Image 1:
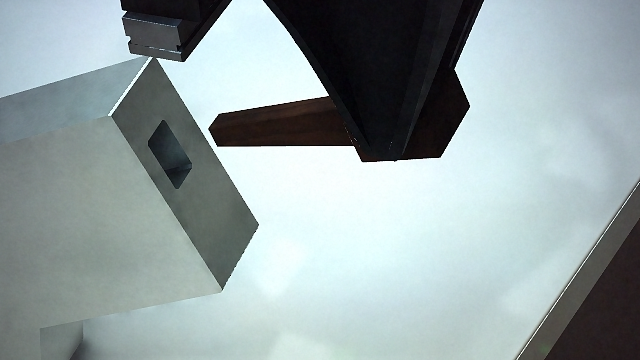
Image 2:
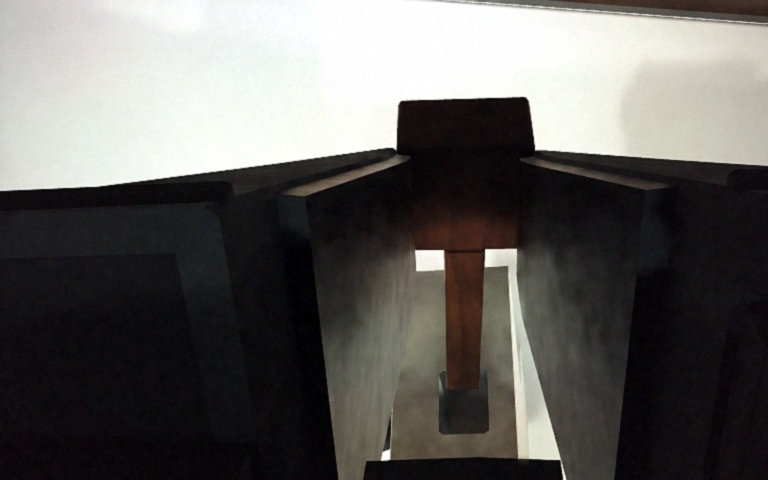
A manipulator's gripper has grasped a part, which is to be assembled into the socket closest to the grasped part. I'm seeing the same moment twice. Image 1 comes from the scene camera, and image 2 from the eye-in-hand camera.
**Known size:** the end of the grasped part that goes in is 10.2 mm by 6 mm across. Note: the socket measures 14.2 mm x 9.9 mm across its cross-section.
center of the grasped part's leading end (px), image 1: [217, 130]
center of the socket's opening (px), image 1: [170, 154]
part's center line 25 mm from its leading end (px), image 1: [308, 123]
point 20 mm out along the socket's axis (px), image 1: [239, 137]
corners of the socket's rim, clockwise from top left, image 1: [163, 118], [193, 165], [177, 191], [146, 143]
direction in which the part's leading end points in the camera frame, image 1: [-0.83, 0.05, 0.56]
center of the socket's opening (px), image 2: [463, 401]
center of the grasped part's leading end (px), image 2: [462, 378]
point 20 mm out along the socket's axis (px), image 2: [452, 350]
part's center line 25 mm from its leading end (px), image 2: [463, 290]
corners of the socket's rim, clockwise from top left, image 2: [439, 371], [487, 369], [489, 433], [438, 434]
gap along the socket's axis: 16.6 mm
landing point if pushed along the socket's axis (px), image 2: [470, 418]
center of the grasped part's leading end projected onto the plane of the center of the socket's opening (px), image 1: [159, 145]

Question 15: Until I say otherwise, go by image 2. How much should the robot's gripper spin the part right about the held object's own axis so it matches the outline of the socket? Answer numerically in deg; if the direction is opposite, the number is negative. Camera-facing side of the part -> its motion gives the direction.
-1

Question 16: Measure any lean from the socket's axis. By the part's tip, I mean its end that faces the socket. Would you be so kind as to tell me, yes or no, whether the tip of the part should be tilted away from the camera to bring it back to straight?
Yes

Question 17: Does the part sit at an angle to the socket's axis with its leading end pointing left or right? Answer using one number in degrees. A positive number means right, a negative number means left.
-7

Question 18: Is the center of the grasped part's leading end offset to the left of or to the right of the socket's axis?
right

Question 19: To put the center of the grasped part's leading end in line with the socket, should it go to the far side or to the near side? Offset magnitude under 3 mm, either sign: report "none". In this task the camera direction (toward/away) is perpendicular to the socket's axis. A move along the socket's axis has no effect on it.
far side
